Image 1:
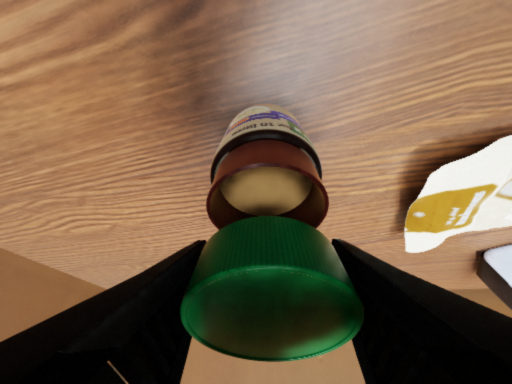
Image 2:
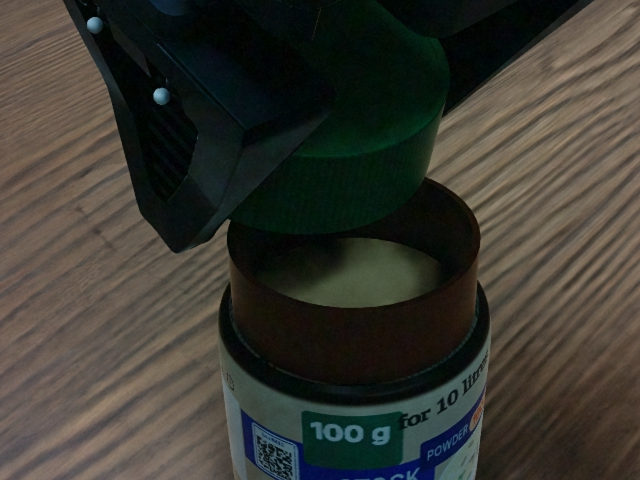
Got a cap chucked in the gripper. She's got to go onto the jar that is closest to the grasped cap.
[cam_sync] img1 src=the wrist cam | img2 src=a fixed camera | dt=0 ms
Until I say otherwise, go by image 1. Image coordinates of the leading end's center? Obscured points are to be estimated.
[267, 270]

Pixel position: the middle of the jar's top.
[266, 214]

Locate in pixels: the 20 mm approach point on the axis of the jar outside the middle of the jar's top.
[267, 252]

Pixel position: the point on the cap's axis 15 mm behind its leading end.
[268, 303]

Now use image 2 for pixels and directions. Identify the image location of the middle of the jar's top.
[353, 231]

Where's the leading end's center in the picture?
[289, 128]

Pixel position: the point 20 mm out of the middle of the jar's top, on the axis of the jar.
[353, 159]

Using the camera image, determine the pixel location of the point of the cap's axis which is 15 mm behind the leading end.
[297, 79]

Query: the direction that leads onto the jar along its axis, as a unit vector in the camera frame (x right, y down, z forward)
[0.02, 0.81, 0.59]

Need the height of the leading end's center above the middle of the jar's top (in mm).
18

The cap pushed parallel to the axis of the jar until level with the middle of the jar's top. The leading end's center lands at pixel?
[292, 192]

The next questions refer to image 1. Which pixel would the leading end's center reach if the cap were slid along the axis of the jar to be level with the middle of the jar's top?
[266, 239]

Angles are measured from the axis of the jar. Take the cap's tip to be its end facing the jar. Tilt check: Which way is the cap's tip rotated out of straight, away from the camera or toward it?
The tip is rotated 15° away from the camera.

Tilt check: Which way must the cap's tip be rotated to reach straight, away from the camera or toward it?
The tip must be rotated 15° toward the camera.

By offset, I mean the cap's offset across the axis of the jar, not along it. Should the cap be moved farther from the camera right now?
No

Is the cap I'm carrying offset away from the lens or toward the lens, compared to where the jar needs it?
It's offset away from the lens.

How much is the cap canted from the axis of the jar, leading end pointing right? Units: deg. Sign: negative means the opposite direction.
-1

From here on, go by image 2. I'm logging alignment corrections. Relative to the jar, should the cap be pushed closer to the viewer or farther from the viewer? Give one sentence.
It should be pushed closer to the viewer.
